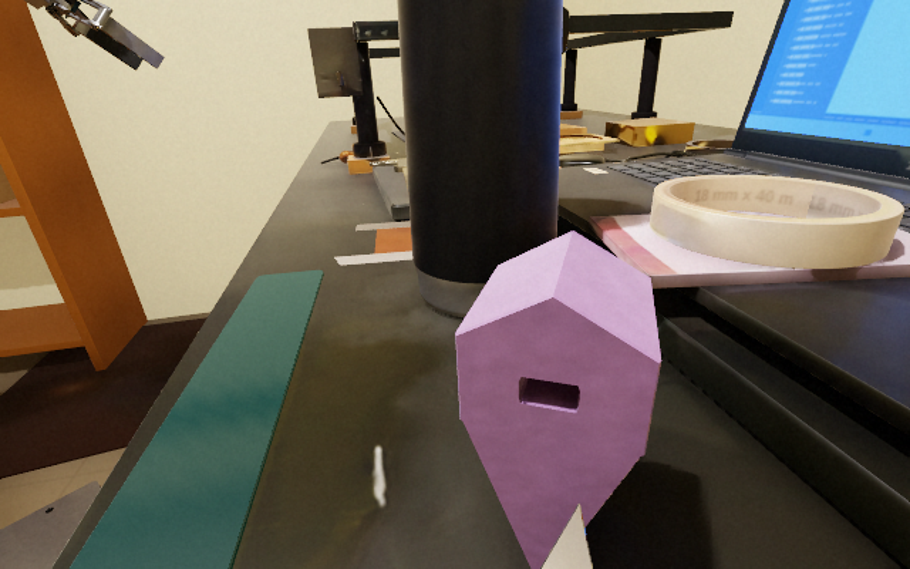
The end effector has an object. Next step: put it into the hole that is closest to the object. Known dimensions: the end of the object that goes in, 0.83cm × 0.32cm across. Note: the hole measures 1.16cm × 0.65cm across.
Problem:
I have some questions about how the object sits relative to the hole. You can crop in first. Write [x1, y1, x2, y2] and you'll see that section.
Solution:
[460, 309, 720, 569]
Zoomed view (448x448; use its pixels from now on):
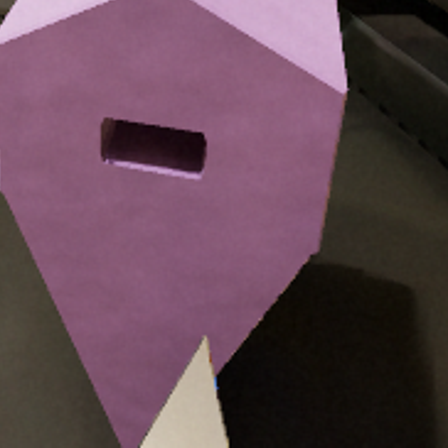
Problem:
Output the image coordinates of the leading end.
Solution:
(203, 341)
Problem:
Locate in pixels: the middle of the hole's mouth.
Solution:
(151, 148)
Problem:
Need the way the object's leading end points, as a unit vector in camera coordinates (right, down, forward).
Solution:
[0.32, -0.53, 0.79]
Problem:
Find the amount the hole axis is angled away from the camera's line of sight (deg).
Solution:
38.9°
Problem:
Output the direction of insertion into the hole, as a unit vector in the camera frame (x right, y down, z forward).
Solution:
[0.32, -0.41, 0.85]
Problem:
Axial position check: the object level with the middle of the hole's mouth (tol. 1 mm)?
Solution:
No
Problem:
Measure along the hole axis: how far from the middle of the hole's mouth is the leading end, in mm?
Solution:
22.7 mm
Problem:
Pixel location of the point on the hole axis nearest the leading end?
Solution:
(114, 310)
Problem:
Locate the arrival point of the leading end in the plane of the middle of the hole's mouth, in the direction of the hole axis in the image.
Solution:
(221, 168)
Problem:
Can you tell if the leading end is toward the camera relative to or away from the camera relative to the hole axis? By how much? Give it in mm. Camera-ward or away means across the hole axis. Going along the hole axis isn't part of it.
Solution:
Away, 0.7 mm
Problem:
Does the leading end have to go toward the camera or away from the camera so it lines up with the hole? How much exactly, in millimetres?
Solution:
Toward, 0.7 mm
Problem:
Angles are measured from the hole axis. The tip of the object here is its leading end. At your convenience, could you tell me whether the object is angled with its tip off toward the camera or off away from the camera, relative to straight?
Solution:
Toward
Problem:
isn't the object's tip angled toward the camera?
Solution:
yes
